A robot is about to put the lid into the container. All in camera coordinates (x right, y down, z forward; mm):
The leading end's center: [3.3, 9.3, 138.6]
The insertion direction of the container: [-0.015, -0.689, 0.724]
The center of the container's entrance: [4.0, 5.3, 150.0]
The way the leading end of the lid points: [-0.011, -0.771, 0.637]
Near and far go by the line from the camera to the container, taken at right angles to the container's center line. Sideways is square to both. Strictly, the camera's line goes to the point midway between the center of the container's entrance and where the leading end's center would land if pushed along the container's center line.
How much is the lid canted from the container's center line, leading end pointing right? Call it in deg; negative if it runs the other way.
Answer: 0.5
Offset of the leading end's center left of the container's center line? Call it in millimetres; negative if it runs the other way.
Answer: 0.6
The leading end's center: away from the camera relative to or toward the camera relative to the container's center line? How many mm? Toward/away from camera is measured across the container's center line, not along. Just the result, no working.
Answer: 4.9 mm toward
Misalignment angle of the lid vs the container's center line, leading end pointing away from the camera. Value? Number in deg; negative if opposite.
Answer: -6.8
